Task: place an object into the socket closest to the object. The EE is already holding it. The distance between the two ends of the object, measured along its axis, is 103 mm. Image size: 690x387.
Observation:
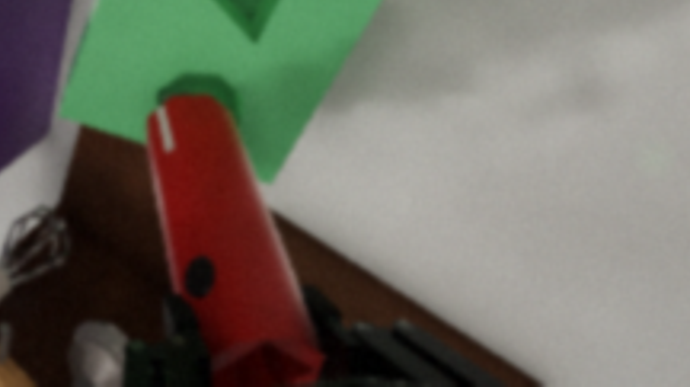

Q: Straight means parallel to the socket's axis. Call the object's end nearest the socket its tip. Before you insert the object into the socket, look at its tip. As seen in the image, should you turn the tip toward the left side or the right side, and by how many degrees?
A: The right side, 10 degrees
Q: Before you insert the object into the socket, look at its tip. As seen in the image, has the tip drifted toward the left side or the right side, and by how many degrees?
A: The left side, 10 degrees
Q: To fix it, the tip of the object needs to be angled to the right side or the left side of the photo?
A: It needs to be angled to the right side.
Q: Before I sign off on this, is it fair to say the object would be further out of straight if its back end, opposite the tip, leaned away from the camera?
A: Yes
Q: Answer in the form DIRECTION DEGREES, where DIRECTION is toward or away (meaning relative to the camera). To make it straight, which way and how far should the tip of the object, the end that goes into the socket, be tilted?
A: away 5
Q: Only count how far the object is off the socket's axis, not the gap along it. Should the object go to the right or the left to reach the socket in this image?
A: The right
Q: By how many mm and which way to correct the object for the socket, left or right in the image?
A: 7.8 mm right
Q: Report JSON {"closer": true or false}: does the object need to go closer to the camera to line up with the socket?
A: {"closer": false}
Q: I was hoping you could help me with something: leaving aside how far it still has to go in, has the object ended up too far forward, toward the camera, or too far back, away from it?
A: forward
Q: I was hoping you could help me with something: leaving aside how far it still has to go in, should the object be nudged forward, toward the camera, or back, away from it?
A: back
